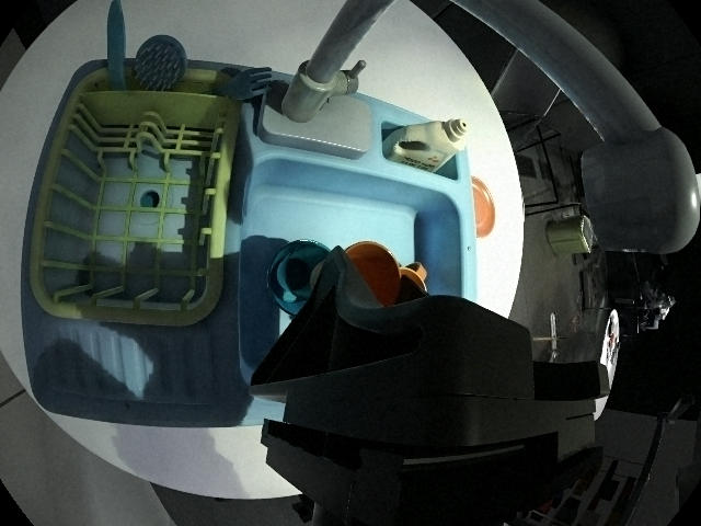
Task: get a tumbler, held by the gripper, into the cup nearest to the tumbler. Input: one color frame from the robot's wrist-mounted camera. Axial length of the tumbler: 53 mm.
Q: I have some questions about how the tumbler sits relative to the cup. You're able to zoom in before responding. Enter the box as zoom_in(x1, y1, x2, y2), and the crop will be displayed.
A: zoom_in(260, 200, 390, 330)
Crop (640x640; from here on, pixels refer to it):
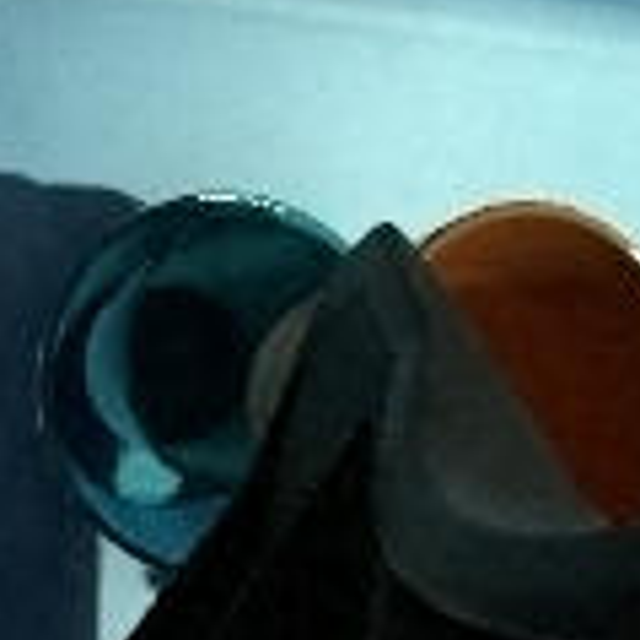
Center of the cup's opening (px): [261, 354]
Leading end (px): [348, 402]
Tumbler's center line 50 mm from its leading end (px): [531, 395]
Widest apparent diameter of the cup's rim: 271 px
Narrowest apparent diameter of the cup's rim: 252 px
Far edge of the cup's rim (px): [385, 349]
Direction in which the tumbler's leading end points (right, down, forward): [-0.45, 0.07, 0.89]
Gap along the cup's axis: 6.9 mm
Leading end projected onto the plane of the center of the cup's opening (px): [330, 402]
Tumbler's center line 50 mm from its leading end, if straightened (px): [527, 400]
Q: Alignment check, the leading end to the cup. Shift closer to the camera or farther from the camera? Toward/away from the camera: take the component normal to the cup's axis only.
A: Closer
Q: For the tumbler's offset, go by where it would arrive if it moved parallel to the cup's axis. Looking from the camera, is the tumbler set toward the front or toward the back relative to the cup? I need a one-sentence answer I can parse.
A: It is set toward the back.
